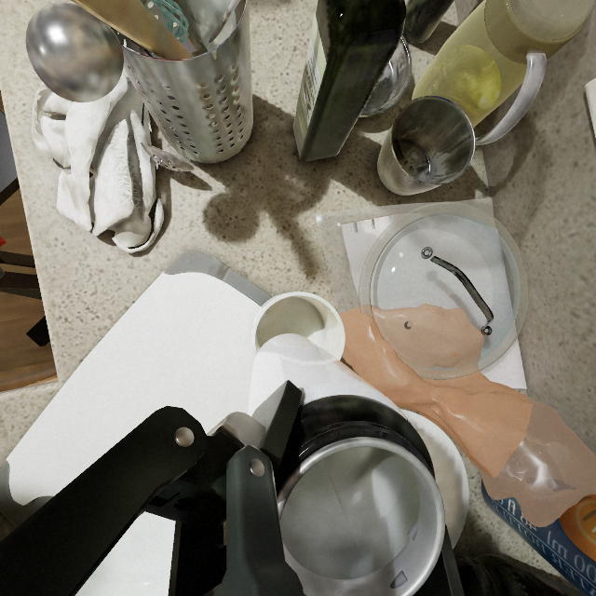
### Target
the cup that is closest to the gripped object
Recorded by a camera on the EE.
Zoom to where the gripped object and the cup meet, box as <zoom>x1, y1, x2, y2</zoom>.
<zoom>170, 220, 460, 510</zoom>
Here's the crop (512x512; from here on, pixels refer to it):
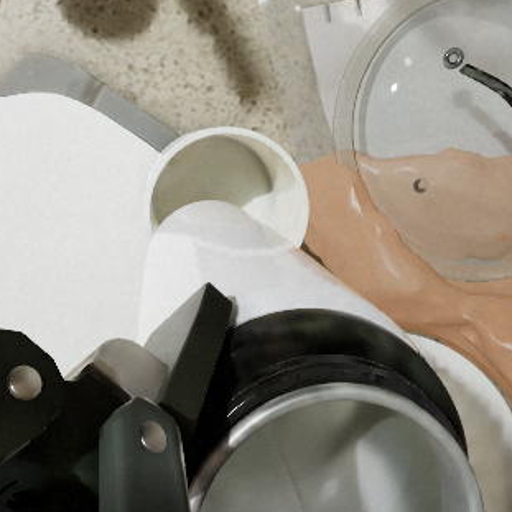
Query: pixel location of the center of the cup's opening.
(227, 210)
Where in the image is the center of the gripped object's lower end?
(209, 263)
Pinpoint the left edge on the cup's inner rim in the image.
(149, 211)
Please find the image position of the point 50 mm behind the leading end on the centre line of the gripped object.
(220, 287)
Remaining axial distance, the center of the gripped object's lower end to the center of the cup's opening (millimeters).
Unclear from nearly end-on: probably 0 to 11 mm. A look from the side would settle it.
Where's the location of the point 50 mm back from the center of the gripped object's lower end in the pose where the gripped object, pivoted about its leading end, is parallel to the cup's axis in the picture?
(219, 286)
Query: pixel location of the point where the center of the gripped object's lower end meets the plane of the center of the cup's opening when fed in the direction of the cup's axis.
(209, 262)
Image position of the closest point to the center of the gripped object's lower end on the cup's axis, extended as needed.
(228, 211)
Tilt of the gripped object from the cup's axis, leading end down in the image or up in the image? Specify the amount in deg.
0°
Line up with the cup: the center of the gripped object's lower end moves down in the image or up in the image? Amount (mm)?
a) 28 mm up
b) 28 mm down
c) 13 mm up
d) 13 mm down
a
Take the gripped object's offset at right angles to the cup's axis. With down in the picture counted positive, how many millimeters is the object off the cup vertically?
28 mm
